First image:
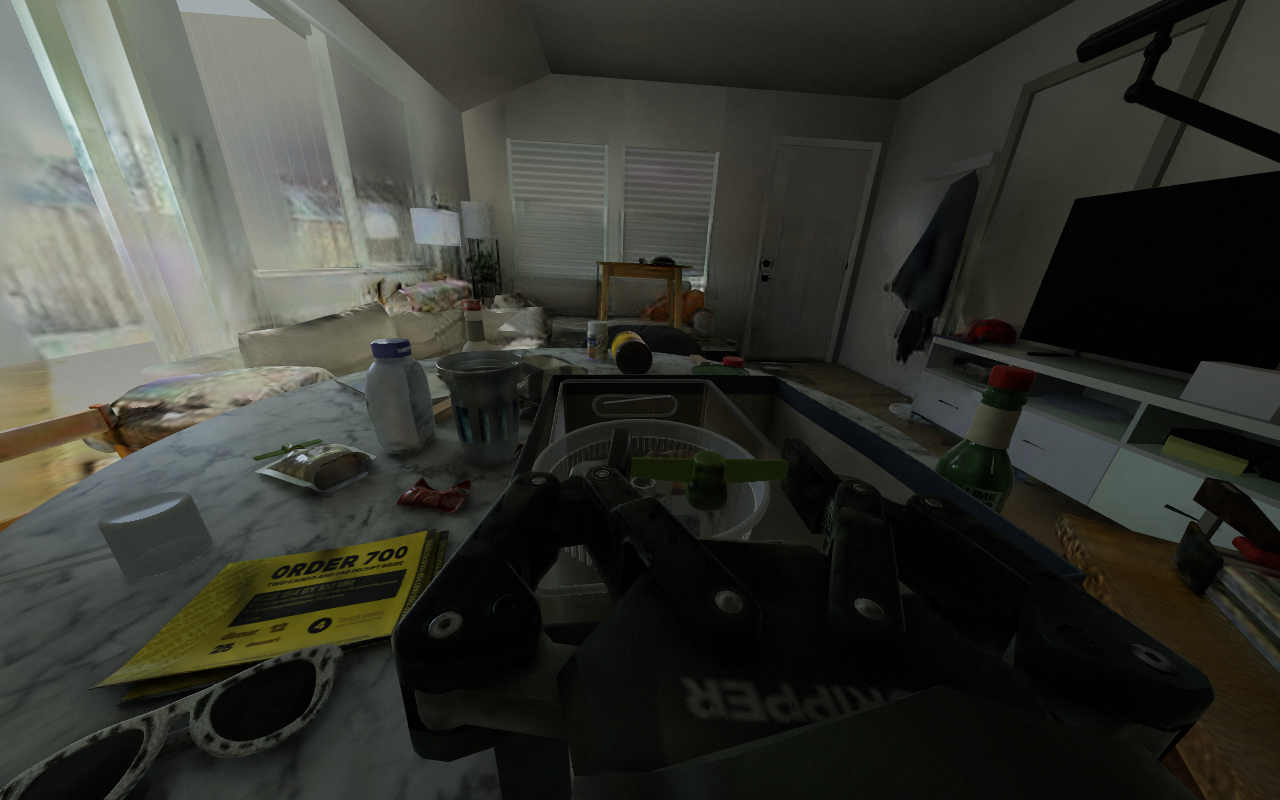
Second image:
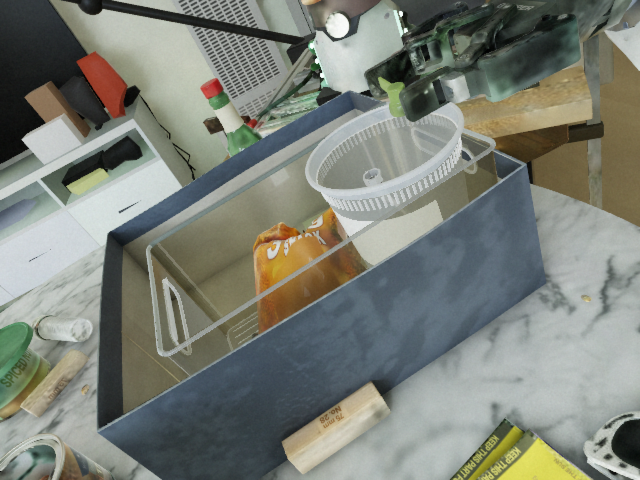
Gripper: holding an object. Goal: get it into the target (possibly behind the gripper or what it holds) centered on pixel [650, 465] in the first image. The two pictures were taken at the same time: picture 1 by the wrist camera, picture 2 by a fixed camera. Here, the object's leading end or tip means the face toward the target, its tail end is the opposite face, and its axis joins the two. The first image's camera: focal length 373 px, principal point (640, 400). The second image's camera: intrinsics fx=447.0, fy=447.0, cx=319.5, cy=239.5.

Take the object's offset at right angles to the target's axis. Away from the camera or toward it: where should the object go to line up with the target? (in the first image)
Away from it

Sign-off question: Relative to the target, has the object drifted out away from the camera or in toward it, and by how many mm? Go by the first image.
In toward the camera, 25.5 mm

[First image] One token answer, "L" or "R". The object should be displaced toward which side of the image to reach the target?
L
